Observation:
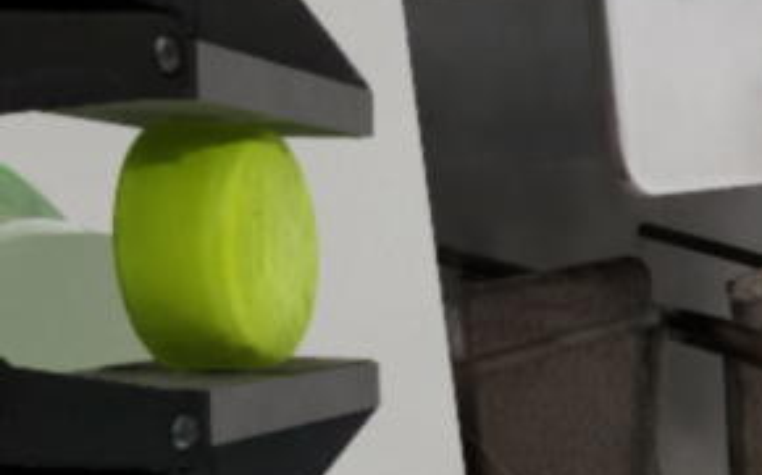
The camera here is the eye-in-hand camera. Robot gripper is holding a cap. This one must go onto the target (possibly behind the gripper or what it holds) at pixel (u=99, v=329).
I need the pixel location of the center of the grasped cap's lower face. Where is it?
(180, 246)

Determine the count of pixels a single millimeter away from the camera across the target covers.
7.2

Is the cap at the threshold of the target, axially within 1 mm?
no

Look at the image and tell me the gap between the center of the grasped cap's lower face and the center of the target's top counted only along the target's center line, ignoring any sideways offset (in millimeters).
22 mm

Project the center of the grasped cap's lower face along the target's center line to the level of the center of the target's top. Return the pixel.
(60, 249)

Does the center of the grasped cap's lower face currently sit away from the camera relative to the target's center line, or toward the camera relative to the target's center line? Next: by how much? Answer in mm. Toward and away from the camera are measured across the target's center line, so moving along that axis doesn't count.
toward, 5 mm

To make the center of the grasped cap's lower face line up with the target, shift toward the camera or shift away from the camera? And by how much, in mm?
away, 5 mm

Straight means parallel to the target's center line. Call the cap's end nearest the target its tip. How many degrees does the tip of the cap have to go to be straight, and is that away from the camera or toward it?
27°, away from the camera

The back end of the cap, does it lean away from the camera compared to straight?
Yes

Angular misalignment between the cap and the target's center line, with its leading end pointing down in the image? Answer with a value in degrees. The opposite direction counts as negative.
0

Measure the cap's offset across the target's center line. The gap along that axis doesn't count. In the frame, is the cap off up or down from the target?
up

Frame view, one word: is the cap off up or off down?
up

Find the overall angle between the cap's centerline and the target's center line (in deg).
27 deg
